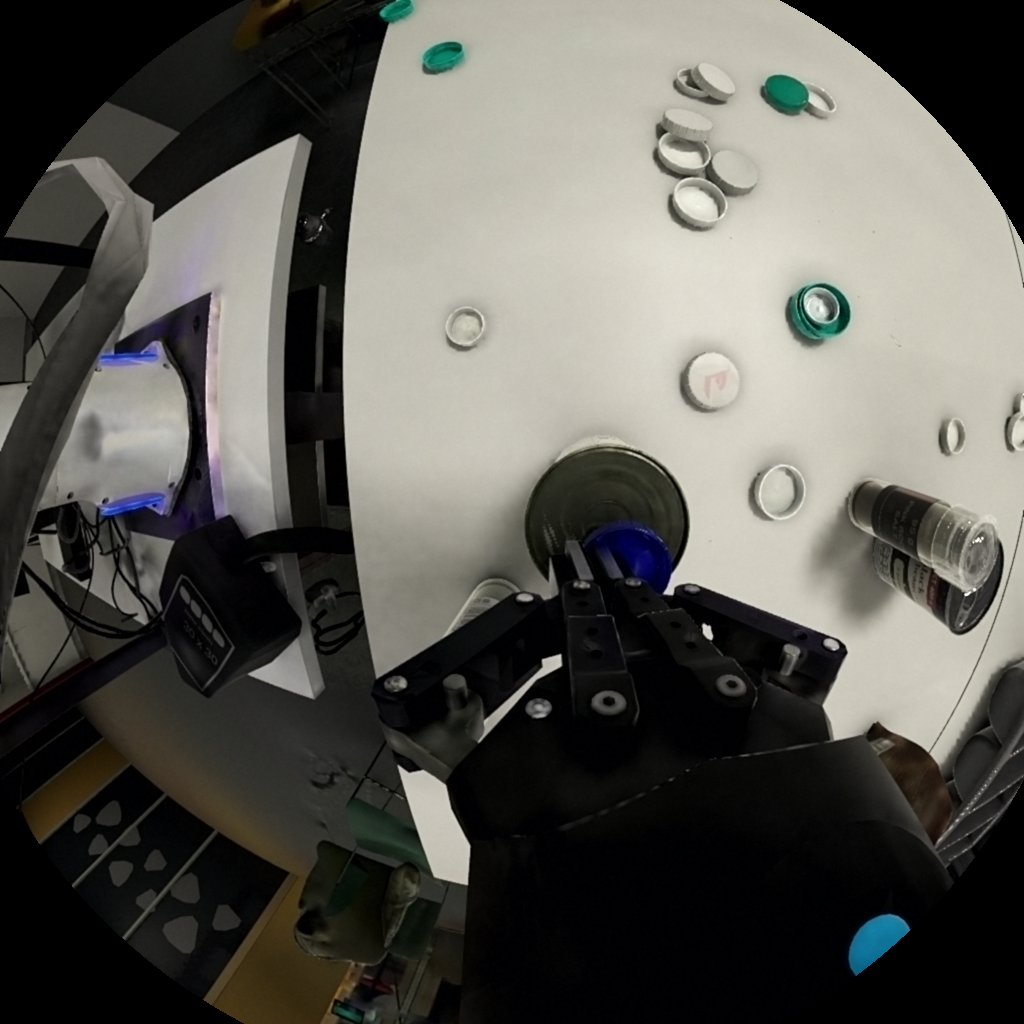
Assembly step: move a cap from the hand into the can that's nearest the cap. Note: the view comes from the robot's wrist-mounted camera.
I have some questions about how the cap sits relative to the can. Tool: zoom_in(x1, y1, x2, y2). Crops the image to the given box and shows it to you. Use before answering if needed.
zoom_in(470, 370, 780, 680)
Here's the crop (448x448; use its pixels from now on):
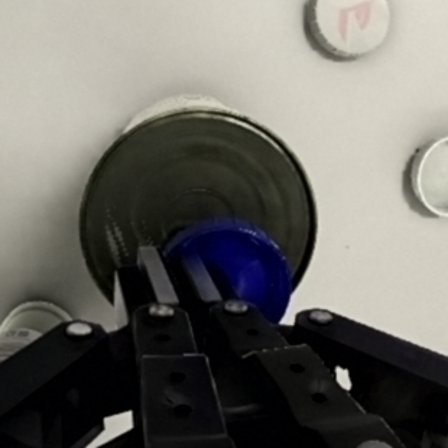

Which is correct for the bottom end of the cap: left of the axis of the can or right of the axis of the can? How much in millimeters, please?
4.0 mm right

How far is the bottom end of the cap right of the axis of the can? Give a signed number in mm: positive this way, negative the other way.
4.0

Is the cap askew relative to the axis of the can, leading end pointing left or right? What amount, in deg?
0 degrees

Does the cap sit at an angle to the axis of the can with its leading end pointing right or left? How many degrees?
0 degrees

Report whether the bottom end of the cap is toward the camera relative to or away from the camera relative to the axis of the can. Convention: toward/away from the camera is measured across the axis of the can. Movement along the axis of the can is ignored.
away

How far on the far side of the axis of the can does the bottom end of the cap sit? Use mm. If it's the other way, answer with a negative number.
13.6
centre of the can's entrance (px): [199, 230]
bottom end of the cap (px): [220, 276]
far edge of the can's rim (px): [217, 336]
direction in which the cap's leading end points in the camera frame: [0.18, -0.29, 0.94]
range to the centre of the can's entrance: 17.7 cm
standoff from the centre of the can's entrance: 6.2 mm
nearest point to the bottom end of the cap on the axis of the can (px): [200, 236]
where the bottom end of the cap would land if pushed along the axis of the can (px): [219, 269]
